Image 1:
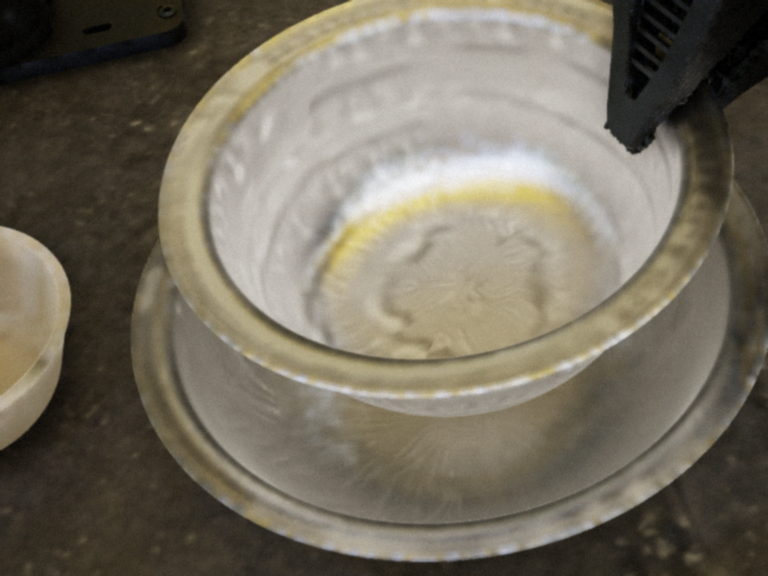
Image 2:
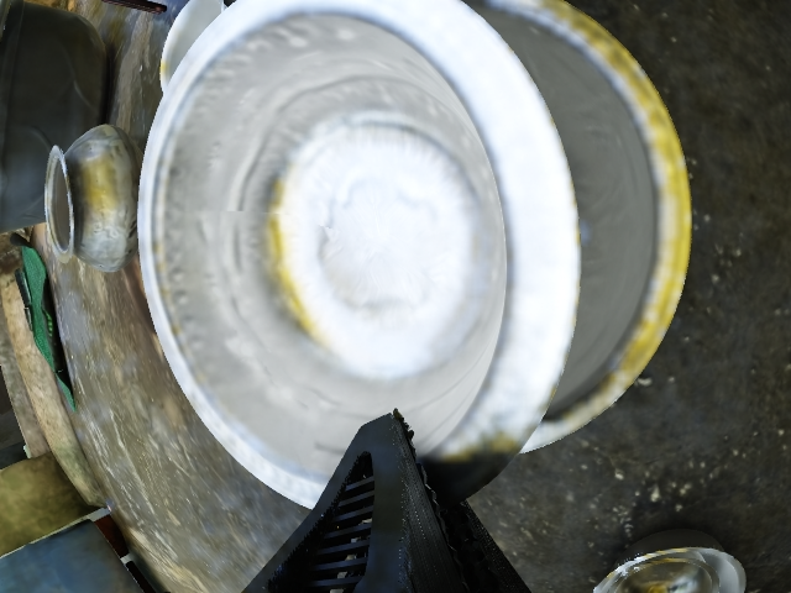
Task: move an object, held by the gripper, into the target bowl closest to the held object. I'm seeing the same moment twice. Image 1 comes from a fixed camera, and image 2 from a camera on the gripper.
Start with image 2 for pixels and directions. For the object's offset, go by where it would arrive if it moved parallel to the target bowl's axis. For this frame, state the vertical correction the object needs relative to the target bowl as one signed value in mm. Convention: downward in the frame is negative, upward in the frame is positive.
+8.6 mm

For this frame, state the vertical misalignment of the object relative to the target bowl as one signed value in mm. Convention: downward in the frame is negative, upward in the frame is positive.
-8.6 mm

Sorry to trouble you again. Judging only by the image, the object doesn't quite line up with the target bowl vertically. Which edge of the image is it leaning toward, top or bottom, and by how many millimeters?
Bottom, 8.6 mm

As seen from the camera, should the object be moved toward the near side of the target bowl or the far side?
near

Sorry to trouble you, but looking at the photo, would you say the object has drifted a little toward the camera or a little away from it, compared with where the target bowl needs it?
away

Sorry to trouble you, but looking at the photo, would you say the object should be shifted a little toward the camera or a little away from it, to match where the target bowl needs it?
toward
